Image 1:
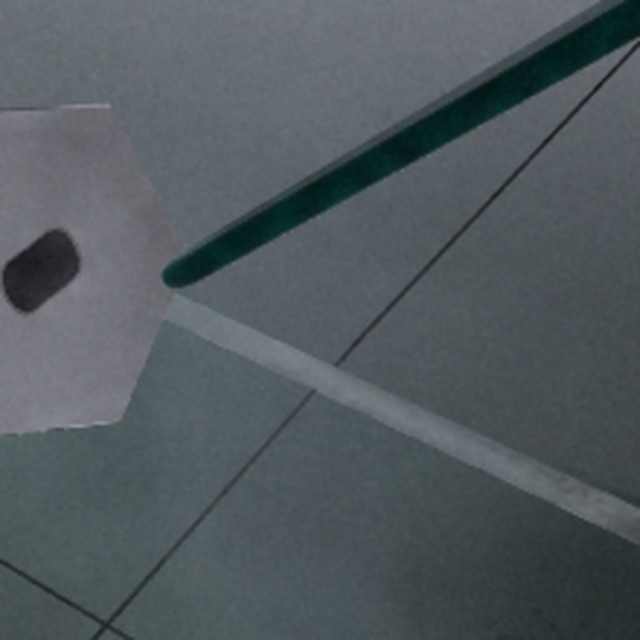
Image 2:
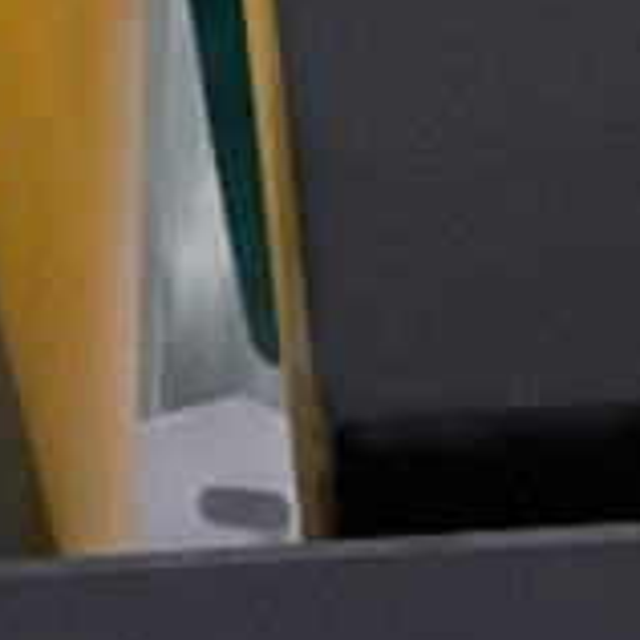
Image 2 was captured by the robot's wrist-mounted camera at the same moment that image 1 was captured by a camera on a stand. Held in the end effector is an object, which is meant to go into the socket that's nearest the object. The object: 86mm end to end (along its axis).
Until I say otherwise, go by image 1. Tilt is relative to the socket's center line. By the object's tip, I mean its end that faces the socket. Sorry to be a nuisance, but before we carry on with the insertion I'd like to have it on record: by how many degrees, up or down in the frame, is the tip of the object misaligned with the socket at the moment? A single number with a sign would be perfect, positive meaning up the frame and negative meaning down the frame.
-24°
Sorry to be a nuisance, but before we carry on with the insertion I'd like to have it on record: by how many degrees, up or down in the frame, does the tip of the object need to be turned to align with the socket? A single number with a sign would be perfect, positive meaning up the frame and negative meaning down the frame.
+24°
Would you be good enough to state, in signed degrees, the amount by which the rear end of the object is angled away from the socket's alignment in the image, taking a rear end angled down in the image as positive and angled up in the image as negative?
-24°
